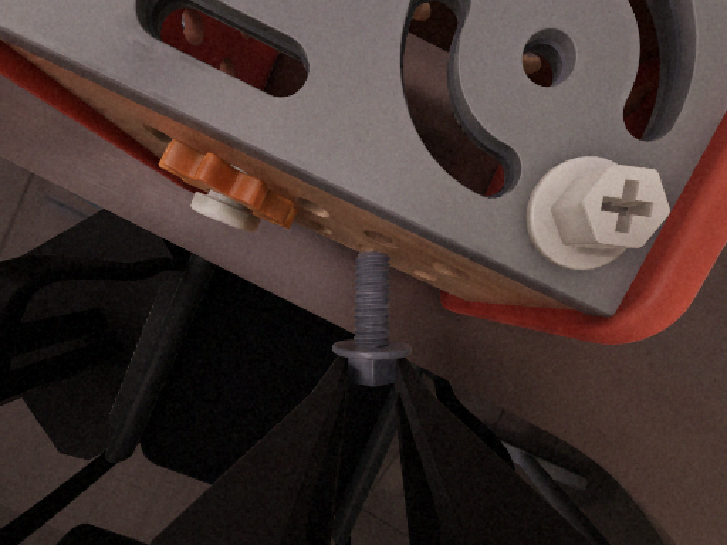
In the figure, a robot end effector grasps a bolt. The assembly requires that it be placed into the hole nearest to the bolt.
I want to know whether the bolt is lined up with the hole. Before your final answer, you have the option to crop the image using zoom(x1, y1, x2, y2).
zoom(260, 200, 450, 390)
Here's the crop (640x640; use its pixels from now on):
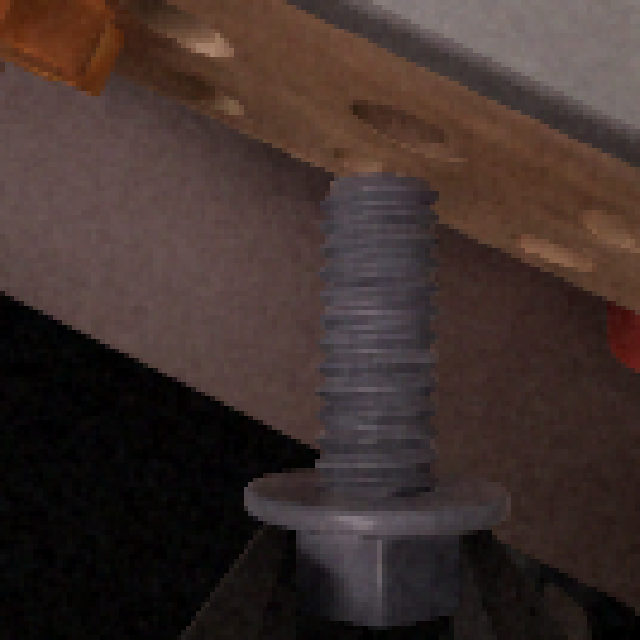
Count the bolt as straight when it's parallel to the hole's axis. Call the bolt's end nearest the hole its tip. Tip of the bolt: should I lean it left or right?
Right.
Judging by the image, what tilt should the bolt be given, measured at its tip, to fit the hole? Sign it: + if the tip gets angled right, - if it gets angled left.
23°
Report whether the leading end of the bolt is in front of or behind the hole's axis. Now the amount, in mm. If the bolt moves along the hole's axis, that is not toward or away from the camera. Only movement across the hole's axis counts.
Unclear from this view: somewhere between 10.0 mm in front and 1.0 mm behind. I'd look again from closer, or from another side.
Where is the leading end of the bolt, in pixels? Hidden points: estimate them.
[384, 183]
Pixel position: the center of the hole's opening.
[409, 132]
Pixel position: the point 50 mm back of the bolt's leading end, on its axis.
[379, 581]
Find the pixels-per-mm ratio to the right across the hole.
7.3
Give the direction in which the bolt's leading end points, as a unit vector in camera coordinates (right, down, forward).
[0.02, -0.99, 0.13]
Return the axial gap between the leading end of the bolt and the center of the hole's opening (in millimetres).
8.5 mm
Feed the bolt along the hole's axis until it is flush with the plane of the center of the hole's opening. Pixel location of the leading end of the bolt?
[409, 125]
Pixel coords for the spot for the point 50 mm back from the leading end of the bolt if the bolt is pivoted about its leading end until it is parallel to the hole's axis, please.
[223, 543]
